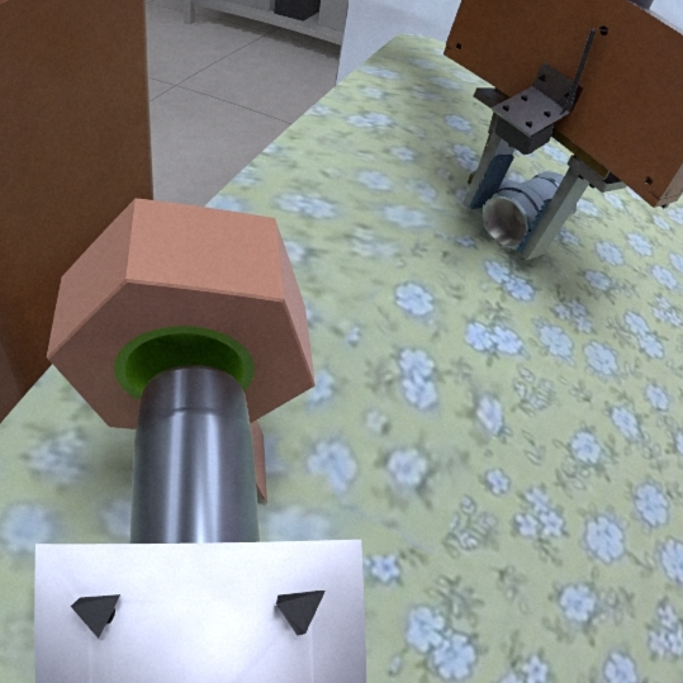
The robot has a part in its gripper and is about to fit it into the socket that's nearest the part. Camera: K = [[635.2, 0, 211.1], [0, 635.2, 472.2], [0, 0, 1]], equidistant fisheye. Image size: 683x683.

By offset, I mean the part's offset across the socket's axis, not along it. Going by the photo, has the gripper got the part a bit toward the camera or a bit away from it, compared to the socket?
A bit toward the camera, 6.0 mm.
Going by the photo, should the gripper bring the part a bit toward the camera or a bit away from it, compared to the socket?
A bit away from the camera, 6.0 mm.
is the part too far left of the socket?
no
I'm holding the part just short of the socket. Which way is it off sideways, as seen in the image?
Right.
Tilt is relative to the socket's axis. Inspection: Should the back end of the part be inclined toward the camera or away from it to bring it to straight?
The back end should be inclined 2° away from the camera.
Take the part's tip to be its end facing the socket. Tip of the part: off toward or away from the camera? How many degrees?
Away, 2°
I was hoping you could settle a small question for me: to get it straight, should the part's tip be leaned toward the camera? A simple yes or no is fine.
Yes
